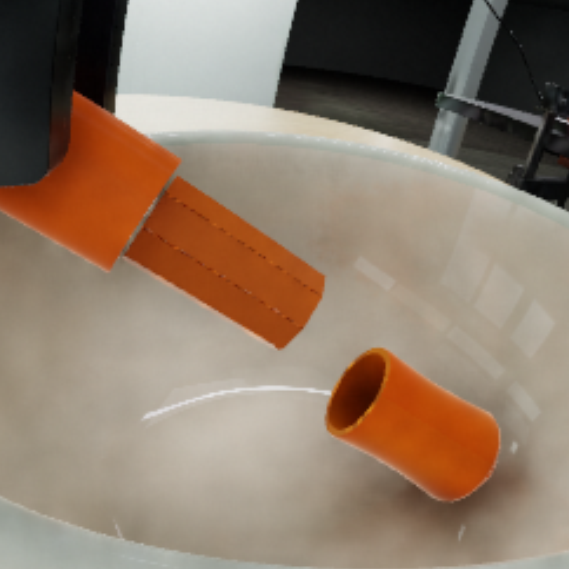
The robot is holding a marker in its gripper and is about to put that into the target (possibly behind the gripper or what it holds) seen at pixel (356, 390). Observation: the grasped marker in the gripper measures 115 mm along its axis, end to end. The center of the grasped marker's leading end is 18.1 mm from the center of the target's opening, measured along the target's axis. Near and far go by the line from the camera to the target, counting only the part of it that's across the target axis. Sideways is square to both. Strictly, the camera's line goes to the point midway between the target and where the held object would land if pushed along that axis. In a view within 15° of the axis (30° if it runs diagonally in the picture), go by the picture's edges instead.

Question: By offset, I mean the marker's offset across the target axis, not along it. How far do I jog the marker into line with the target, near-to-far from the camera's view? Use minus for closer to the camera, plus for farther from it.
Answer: +5 mm
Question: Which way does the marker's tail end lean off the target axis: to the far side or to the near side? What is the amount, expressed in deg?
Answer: 0°
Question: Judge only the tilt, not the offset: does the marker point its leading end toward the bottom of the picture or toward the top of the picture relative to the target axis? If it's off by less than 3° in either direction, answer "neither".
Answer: neither
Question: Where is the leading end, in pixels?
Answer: [297, 312]
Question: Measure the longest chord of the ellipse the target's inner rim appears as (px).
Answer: 87
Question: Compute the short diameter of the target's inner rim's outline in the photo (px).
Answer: 38
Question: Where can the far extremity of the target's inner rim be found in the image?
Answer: [341, 380]
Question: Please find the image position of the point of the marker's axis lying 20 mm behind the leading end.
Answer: [185, 240]
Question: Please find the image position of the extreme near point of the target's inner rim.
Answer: [373, 402]
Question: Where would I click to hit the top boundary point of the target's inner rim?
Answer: [380, 353]
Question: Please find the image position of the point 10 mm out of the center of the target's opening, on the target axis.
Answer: [309, 362]
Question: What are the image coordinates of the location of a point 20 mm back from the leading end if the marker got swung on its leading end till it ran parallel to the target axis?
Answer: [185, 241]
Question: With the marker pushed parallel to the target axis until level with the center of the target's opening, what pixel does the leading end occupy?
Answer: [386, 370]
